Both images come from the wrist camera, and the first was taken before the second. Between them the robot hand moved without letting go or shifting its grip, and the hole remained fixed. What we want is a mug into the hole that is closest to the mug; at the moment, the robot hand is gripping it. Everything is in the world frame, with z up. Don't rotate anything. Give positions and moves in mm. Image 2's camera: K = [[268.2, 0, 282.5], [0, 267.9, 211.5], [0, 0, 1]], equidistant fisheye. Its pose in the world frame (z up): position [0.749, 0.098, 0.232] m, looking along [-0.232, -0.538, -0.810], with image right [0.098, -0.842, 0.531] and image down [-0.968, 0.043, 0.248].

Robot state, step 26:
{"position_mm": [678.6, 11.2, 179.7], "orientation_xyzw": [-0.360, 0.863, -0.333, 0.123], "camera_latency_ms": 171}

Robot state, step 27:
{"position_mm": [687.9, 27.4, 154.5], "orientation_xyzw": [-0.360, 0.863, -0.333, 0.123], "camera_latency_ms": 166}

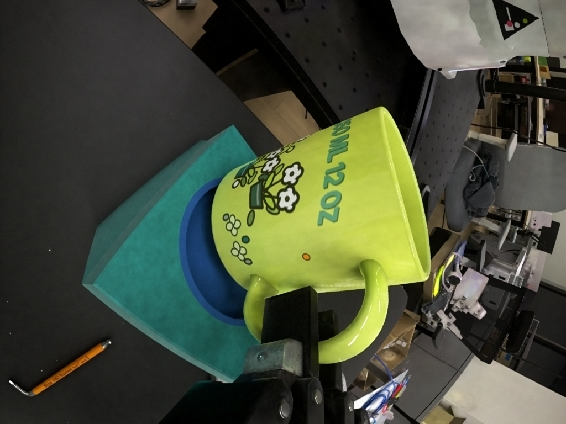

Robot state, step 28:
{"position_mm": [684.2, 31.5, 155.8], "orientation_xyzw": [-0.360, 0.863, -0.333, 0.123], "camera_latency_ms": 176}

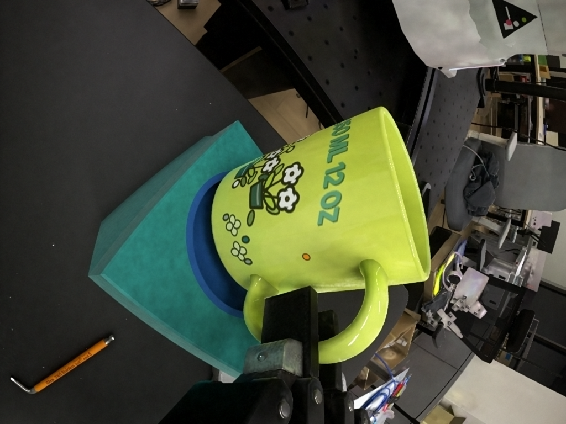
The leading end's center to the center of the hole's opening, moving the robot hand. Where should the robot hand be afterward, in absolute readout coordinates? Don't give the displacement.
[676.5, 39.1, 157.3]
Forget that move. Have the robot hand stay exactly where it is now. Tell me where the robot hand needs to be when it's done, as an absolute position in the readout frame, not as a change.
[684.2, 31.5, 155.8]
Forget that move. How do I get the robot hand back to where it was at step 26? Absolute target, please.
[678.6, 11.2, 179.7]
